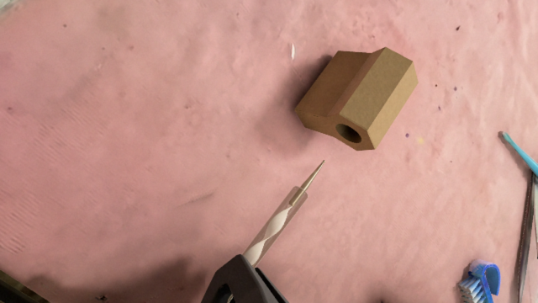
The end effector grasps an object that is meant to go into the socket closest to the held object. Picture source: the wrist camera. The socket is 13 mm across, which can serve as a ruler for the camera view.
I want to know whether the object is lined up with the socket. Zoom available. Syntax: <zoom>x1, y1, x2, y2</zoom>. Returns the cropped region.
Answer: <zoom>270, 100, 390, 220</zoom>
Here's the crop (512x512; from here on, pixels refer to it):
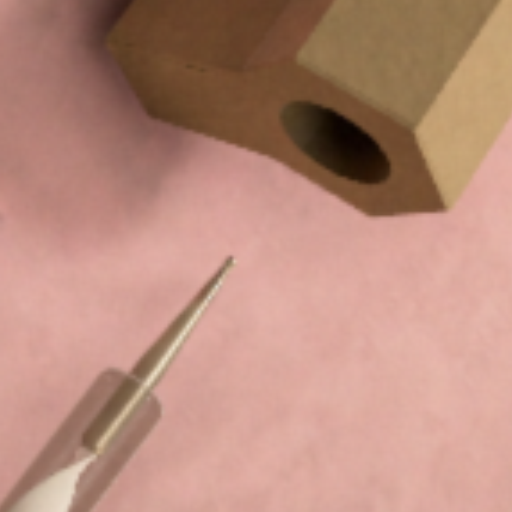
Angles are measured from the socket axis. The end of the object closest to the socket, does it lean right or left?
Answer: It leans right.
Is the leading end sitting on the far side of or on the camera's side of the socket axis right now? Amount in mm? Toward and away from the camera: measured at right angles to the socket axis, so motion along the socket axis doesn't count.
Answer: 3.8 mm to the far side
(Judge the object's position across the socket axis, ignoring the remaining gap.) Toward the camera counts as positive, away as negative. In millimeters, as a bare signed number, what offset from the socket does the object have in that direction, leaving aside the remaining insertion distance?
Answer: -3.8
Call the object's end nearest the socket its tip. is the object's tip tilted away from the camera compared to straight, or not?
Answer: no
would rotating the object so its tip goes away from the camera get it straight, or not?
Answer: yes
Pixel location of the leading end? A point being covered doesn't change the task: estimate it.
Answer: (234, 258)
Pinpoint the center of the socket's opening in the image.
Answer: (334, 143)
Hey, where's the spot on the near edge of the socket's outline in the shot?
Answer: (350, 120)
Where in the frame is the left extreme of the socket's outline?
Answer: (281, 108)
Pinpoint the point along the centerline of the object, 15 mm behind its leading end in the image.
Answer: (146, 373)
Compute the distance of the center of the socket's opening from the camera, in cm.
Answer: 18.4 cm
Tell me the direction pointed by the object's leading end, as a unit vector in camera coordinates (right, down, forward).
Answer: [0.61, -0.77, 0.19]
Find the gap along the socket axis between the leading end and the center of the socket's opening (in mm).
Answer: 15.1
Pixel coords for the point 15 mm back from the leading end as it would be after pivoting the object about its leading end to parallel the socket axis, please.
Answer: (154, 375)
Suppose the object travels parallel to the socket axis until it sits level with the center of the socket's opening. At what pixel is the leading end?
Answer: (310, 145)
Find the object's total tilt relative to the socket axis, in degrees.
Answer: 6
